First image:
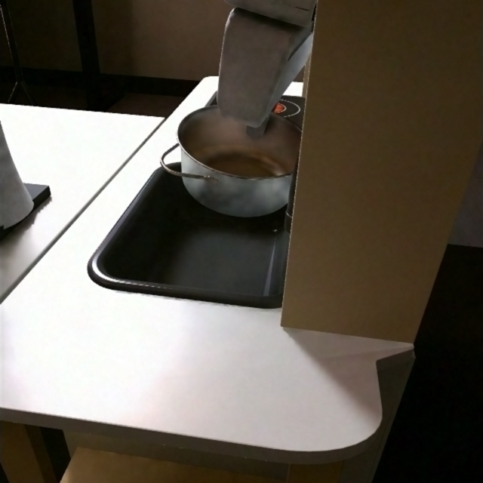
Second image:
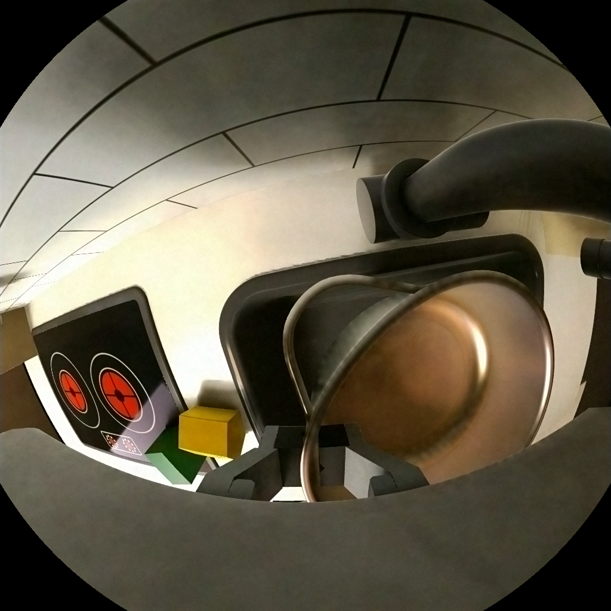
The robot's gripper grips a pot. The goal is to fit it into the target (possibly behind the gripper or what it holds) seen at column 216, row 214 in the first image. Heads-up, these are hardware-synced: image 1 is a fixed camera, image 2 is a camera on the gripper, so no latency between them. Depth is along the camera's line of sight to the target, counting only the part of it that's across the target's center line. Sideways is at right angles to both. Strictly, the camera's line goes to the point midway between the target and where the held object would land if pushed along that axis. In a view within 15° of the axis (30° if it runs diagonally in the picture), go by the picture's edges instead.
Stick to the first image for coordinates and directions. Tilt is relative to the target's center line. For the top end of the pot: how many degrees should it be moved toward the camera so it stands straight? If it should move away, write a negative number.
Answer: -11°

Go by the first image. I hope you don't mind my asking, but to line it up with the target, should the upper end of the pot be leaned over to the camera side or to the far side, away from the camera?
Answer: Far side

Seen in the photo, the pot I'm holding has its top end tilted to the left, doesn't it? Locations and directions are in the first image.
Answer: No

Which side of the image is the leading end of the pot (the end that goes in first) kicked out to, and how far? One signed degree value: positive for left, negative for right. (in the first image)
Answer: 5°

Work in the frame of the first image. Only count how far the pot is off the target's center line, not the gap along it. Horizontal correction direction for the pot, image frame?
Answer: left

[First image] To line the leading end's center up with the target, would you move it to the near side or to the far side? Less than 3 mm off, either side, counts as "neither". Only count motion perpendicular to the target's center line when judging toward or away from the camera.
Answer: Near side

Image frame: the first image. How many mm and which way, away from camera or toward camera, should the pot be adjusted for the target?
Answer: 11.3 mm toward the camera.

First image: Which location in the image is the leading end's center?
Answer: (237, 185)

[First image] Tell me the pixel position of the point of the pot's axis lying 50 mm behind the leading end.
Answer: (245, 140)

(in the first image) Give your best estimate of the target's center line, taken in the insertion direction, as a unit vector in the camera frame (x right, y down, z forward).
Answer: [-0.04, 0.84, 0.54]

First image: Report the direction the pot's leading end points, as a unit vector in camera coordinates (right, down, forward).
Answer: [-0.14, 0.72, 0.69]

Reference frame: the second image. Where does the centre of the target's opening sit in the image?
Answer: (417, 385)

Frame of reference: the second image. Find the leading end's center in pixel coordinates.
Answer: (408, 389)

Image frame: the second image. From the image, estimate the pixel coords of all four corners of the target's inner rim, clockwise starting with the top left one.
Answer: (219, 301), (538, 244), (519, 421), (283, 478)

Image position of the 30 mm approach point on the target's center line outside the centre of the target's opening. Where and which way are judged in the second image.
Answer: (432, 411)

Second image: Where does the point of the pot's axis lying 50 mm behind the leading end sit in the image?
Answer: (462, 437)

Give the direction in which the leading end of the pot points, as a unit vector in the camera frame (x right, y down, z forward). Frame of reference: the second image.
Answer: [-0.06, -0.07, 1.00]

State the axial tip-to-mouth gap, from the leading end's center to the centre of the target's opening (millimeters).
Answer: 26.4 mm

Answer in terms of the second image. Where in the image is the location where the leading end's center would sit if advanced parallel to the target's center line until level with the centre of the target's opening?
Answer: (396, 367)

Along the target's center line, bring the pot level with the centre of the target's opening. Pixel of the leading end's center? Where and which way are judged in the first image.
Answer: (236, 209)

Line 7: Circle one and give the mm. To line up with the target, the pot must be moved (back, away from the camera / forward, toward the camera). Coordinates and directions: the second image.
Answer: Back, away from the camera, 21.9 mm

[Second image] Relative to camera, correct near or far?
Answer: Far
